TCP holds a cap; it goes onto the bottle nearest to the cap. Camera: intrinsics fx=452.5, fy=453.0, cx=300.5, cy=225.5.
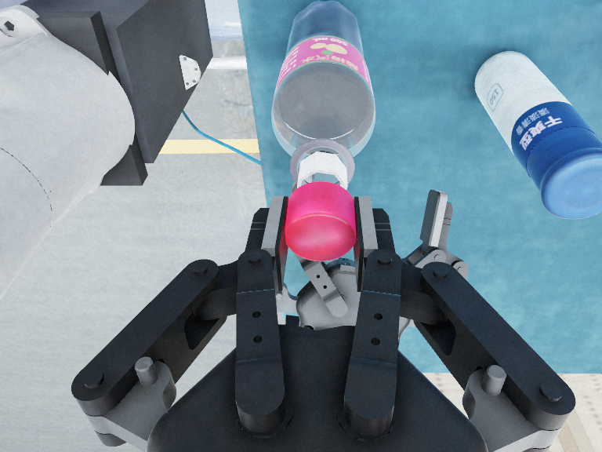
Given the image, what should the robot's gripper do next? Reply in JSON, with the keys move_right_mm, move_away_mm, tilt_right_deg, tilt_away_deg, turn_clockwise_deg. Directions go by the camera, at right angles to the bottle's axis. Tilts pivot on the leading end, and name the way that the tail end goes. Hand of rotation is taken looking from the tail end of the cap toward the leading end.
{"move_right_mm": 0.0, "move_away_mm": 2.3, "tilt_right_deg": 1, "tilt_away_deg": -5, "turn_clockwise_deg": 0}
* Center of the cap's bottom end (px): (321, 208)
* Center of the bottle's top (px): (321, 191)
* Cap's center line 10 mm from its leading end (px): (320, 223)
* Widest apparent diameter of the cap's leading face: 68 px
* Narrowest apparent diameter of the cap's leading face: 50 px
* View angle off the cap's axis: 42 degrees
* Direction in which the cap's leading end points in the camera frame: [0.06, -0.70, 0.71]
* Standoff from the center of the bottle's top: 16 mm
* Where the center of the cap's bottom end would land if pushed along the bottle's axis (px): (321, 187)
